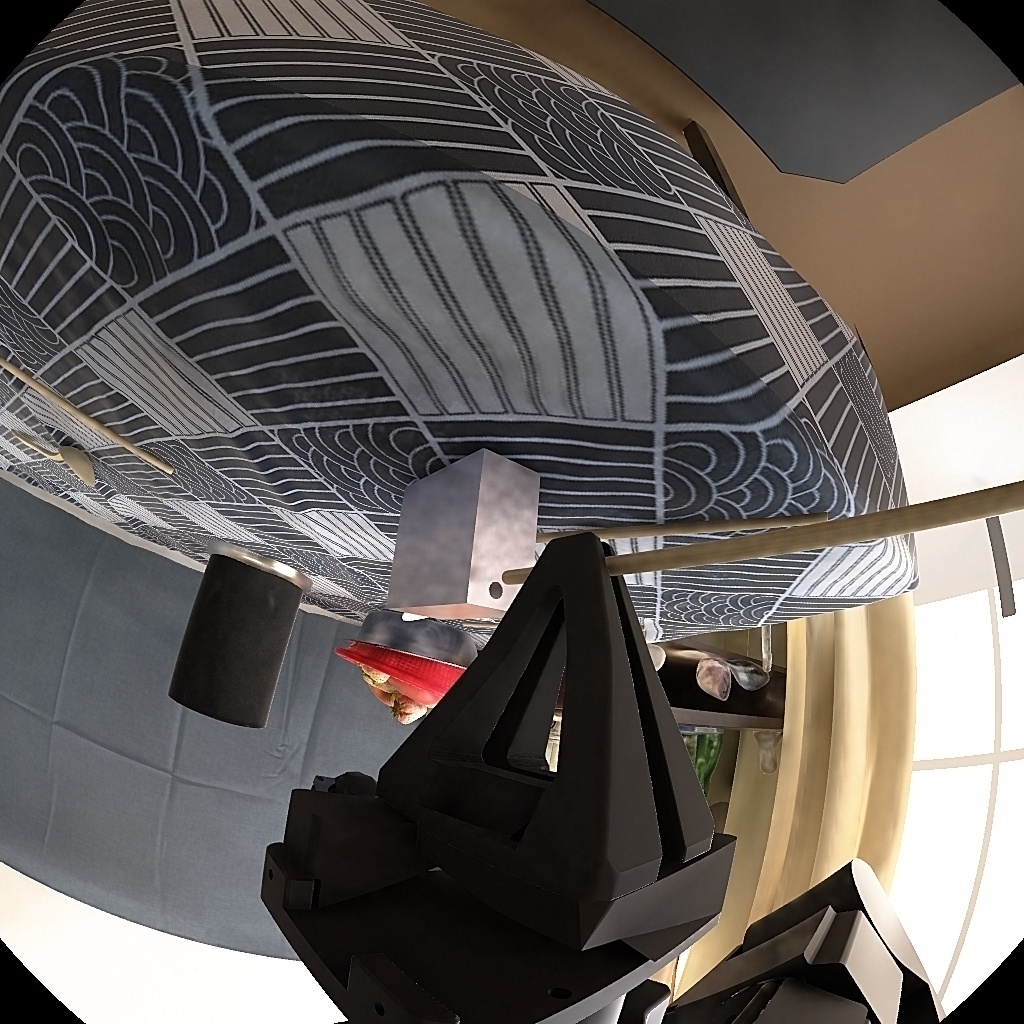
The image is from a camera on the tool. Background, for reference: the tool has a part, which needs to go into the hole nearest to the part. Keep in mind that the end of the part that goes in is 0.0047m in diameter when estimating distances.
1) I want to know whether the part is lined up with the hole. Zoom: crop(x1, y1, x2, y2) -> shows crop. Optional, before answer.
crop(440, 530, 540, 630)
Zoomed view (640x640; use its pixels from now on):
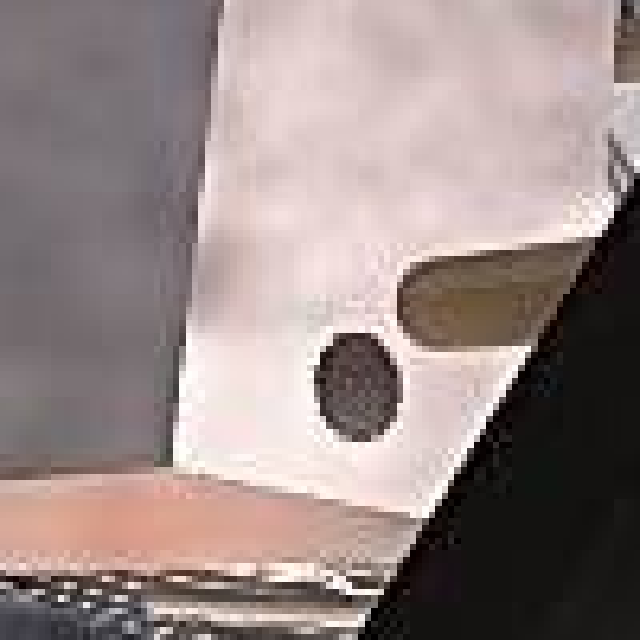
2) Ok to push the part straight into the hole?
No. Move the part 3 mm toward the bottom of the picture and 2 mm to the far side. Then guide it straight in.
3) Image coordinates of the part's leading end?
(421, 306)
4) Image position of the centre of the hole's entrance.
(358, 386)
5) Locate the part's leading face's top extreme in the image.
(416, 259)
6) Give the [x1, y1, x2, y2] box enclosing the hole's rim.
[313, 330, 401, 443]
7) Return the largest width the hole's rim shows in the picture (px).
113
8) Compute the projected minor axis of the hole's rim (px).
86
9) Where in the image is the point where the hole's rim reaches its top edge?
(350, 330)
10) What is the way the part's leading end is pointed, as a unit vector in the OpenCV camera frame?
[-0.68, 0.17, 0.72]
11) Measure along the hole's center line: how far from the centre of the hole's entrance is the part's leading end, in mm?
8 mm
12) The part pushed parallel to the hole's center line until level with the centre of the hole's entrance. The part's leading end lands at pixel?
(317, 321)
